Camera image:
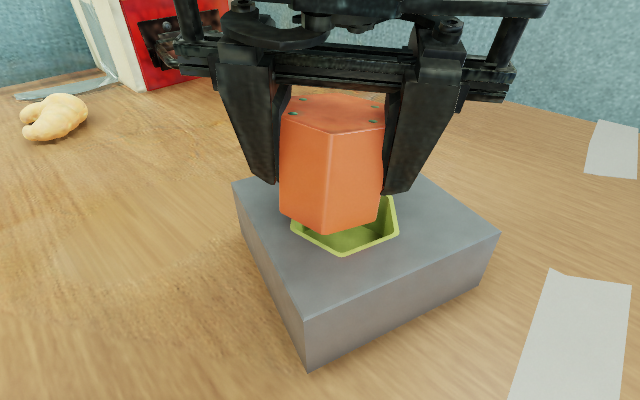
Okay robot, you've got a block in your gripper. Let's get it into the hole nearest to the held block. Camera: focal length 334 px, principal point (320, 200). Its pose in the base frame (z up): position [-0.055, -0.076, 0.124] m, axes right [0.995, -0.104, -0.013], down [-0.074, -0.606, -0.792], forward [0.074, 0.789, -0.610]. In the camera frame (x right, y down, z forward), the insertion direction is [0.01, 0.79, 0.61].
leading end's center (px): (327, 201)
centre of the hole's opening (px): (343, 212)
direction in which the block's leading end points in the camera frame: [-0.06, 0.83, 0.55]
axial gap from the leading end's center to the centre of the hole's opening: 4.1 mm
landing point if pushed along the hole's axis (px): (327, 209)
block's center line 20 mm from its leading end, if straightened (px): (327, 160)

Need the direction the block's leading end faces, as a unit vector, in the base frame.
[-0.08, -0.07, -0.99]

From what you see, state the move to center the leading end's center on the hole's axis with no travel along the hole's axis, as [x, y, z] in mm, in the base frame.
[6.2, -2.8, 0.0]

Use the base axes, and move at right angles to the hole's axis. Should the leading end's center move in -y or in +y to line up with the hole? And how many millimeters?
2.8 mm -y

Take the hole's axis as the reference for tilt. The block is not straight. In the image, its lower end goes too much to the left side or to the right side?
left

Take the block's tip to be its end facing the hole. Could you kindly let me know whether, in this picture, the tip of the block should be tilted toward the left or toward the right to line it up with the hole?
The tip should be tilted toward the right.

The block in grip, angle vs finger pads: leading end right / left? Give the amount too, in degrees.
0.4 degrees right

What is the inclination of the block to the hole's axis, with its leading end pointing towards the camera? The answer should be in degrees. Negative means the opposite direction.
+4.4

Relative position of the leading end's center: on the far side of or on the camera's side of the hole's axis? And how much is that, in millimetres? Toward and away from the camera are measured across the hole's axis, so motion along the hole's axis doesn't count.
1.8 mm to the far side

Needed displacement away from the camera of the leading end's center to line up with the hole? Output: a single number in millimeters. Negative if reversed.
-1.8
